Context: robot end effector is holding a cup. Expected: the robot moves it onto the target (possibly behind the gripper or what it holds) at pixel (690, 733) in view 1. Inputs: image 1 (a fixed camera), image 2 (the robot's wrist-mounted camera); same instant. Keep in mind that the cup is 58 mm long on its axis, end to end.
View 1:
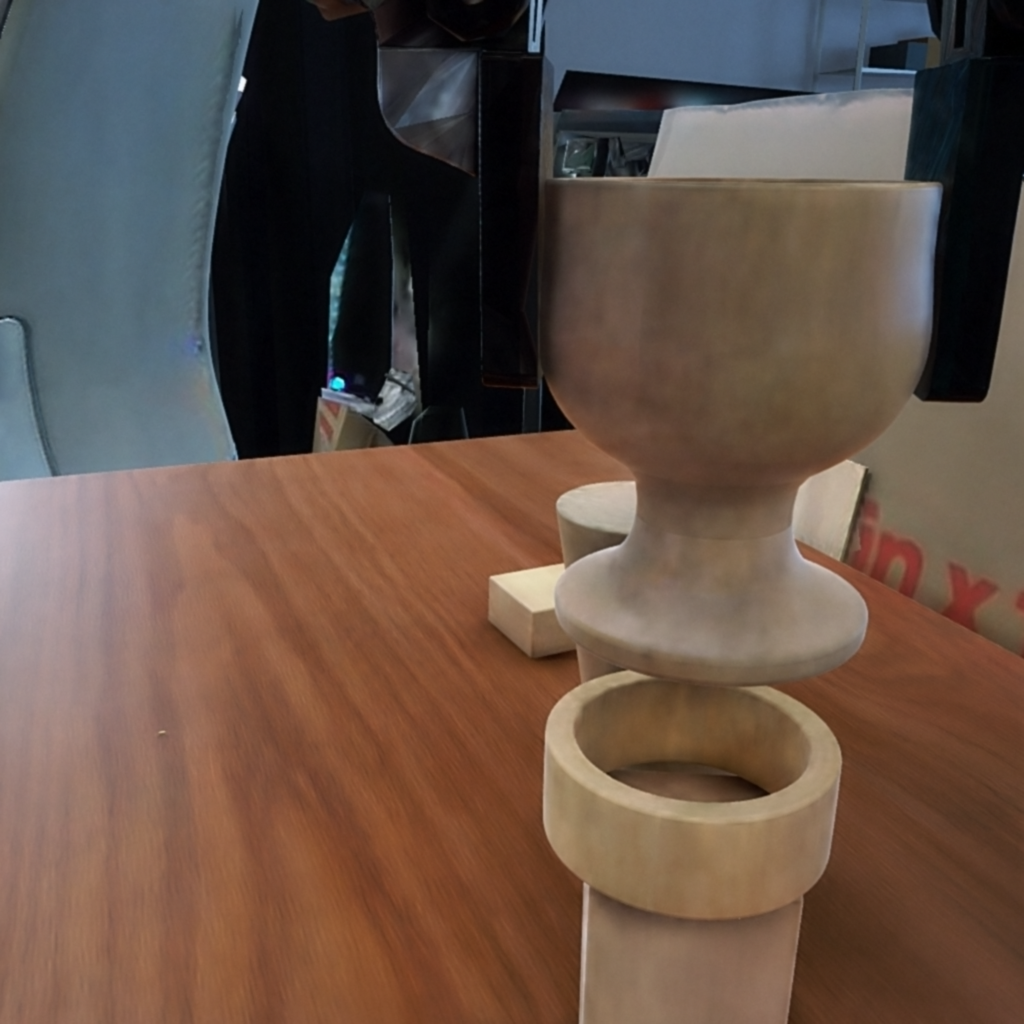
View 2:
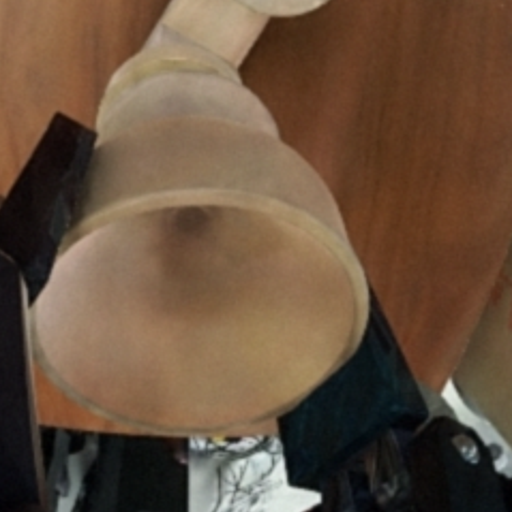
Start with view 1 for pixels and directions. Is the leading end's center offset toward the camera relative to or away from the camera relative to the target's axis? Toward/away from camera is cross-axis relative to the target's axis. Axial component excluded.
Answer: Away

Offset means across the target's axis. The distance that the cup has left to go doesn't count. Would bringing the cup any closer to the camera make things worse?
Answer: No

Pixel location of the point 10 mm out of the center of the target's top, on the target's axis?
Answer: (695, 668)

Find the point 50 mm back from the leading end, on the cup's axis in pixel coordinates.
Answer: (731, 244)

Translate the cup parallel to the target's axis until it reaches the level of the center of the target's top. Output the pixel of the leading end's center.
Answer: (697, 722)

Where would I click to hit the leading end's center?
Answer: (705, 619)

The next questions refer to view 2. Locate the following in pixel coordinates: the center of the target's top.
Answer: (175, 135)

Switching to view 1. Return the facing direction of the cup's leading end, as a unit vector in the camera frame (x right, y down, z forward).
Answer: [-0.01, 0.95, 0.31]

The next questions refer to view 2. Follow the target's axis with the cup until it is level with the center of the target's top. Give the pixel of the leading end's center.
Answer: (185, 128)

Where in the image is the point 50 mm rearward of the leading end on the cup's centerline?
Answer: (193, 303)

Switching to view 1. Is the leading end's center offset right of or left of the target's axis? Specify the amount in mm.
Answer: Right, 0.8 mm

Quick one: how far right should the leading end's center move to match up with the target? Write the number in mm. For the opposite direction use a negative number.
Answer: -0.8

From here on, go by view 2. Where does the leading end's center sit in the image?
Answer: (187, 155)

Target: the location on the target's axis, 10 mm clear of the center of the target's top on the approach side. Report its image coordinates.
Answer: (175, 152)

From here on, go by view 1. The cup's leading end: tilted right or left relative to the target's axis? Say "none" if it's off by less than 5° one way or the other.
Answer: none

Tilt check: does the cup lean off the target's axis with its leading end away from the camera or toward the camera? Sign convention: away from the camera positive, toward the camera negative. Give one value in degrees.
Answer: 0
